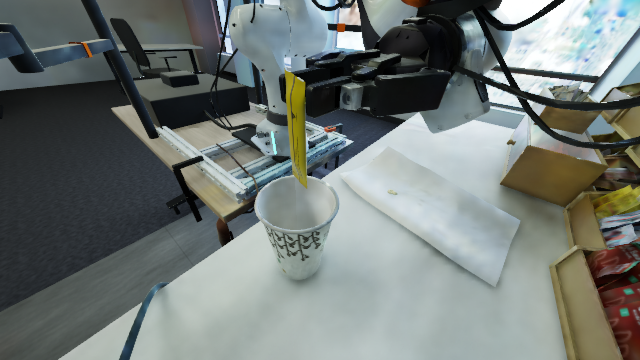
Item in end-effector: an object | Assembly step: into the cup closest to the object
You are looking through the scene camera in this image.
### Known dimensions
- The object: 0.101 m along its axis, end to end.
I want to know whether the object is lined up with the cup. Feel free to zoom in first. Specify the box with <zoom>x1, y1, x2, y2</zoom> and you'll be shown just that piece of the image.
<zoom>210, 40, 460, 290</zoom>
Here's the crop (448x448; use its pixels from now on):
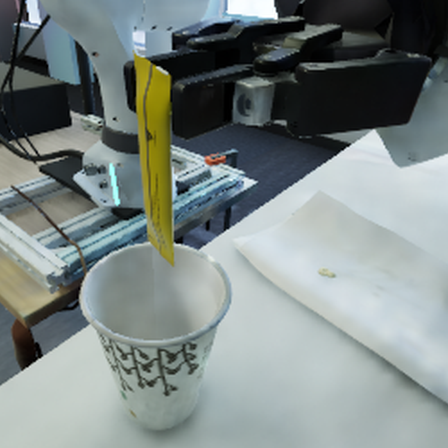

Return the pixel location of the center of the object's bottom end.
x=160, y=253

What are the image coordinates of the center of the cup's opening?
x=157, y=285

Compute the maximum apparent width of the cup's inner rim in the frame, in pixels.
139 px

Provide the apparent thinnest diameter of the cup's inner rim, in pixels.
95 px

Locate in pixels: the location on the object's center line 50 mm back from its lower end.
x=155, y=174

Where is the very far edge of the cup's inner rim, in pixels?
x=156, y=245

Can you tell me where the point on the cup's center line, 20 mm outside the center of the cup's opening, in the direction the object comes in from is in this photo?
x=156, y=259

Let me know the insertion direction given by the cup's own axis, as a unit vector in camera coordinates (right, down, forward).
[-0.05, 0.80, 0.60]

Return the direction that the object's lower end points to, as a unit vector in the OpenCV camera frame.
[-0.02, 0.77, 0.64]

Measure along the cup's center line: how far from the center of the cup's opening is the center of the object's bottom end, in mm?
21.0 mm

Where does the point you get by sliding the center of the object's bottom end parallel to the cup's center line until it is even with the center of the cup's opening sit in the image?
x=160, y=281

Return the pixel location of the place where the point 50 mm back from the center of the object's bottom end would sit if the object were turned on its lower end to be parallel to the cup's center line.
x=158, y=172

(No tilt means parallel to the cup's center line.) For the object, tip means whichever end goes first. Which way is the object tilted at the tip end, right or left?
Right

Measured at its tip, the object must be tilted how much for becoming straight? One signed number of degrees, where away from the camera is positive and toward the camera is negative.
-3°

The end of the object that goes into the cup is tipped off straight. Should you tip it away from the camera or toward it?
toward
